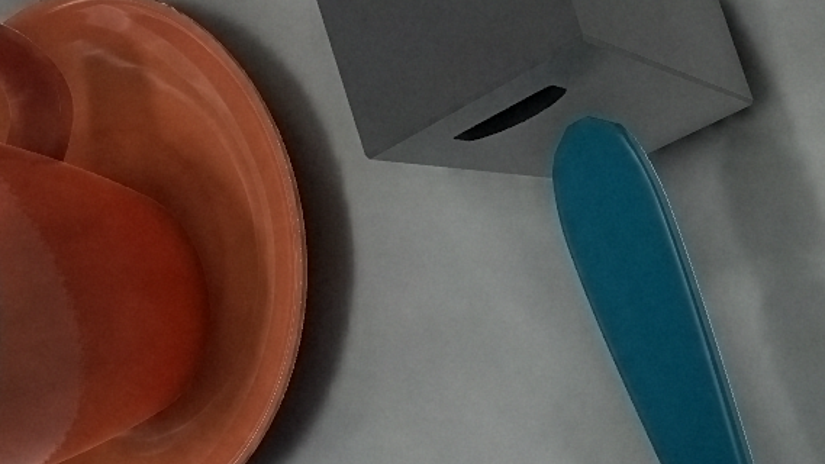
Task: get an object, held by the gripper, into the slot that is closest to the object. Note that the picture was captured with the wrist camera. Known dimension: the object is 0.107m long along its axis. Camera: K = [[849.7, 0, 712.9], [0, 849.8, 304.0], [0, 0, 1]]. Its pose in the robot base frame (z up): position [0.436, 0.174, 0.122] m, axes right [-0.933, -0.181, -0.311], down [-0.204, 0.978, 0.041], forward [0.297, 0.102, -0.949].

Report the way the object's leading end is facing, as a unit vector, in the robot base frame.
[0.55, -0.83, 0.04]

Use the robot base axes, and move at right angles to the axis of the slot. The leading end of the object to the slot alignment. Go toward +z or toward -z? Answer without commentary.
-z

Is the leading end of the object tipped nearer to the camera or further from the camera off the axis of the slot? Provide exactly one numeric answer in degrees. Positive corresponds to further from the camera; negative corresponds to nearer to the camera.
-1

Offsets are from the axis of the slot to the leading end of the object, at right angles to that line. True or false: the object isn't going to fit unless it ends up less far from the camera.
False

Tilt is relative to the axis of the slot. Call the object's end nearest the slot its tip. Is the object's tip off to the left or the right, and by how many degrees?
The left, 3°

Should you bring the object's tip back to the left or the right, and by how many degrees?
The right, 3°

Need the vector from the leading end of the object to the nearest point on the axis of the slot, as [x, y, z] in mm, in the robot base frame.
[6.6, 3.9, -0.8]

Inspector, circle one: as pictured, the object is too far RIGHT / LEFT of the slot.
Right
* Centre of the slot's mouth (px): [514, 115]
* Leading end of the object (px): [581, 122]
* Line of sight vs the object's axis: 73 deg
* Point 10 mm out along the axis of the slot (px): [542, 199]
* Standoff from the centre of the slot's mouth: 4.2 mm
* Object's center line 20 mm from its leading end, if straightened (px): [639, 298]
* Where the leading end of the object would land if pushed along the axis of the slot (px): [569, 86]
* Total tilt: 4 deg
